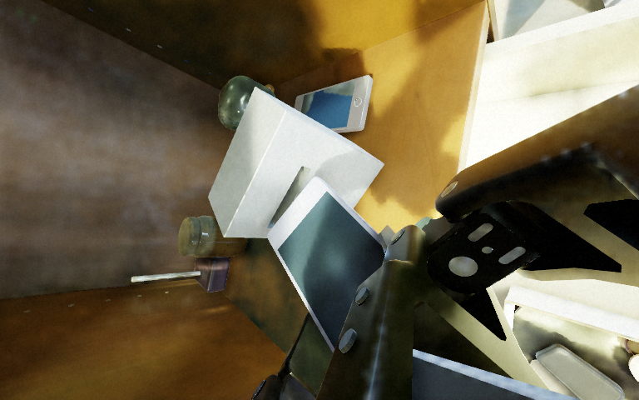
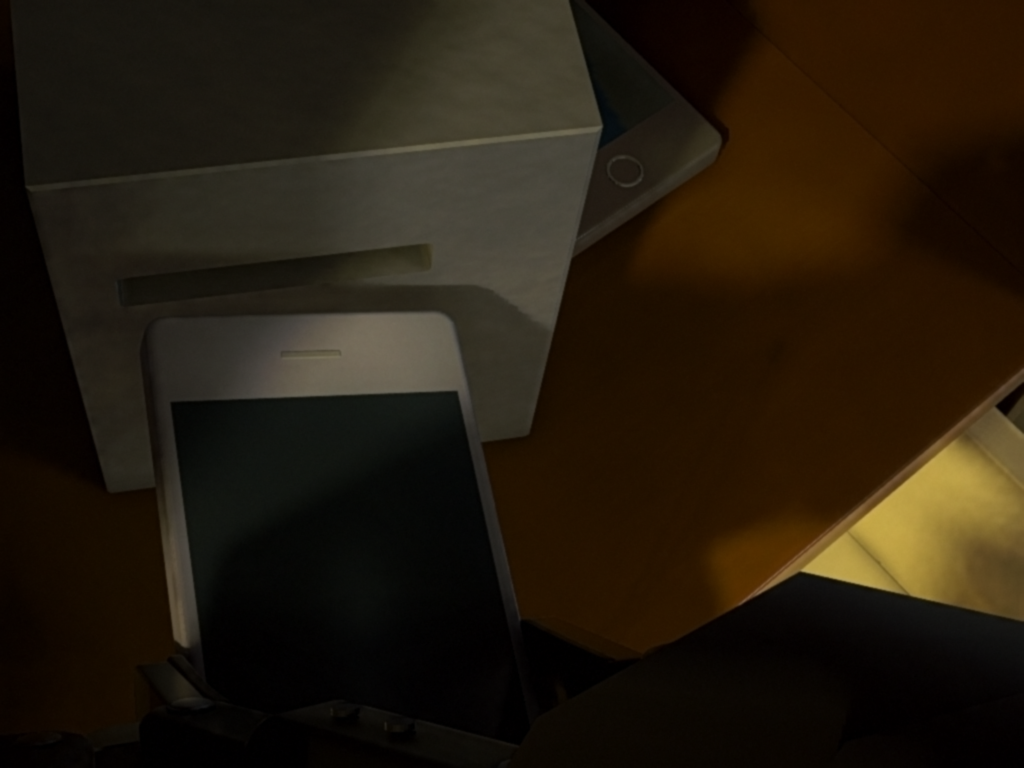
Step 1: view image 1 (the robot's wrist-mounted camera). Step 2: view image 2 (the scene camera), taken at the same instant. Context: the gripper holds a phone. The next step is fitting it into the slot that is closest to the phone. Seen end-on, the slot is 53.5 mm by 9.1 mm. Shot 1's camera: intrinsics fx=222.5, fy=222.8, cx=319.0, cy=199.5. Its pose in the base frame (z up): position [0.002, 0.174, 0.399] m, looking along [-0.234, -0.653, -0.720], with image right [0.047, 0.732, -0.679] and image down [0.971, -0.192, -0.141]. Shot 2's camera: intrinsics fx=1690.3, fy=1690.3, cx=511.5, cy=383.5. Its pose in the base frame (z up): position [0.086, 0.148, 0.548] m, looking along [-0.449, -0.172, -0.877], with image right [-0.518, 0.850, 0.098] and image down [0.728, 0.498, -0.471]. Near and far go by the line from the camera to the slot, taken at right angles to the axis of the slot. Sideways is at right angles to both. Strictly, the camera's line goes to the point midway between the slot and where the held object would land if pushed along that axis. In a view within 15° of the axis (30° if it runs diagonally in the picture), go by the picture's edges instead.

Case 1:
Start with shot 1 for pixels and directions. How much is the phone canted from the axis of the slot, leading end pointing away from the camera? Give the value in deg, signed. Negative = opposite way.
0
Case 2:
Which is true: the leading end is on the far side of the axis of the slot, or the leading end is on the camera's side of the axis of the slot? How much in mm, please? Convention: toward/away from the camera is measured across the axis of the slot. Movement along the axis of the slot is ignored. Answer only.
Camera's side, 4.5 mm
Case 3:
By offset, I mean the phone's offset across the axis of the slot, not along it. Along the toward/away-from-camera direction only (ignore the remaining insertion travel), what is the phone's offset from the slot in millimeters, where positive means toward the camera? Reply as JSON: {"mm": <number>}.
{"mm": 4.5}
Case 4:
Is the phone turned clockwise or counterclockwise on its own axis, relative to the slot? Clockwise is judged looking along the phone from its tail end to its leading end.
Clockwise
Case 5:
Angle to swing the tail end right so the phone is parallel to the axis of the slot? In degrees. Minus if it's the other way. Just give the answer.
0
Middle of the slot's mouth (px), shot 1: [288, 199]
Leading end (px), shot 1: [293, 206]
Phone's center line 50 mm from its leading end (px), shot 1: [338, 264]
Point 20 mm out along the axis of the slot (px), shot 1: [302, 217]
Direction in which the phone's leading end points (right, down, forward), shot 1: [-0.53, -0.57, 0.62]
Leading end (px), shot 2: [299, 321]
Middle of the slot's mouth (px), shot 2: [277, 274]
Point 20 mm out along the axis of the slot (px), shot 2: [293, 377]
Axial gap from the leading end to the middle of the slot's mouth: 11.9 mm
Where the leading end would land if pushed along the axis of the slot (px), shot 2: [290, 261]
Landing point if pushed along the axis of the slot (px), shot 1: [285, 196]
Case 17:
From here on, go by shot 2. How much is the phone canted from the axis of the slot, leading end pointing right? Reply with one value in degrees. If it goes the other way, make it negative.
-1
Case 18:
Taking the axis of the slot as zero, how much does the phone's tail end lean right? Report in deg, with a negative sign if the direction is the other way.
1
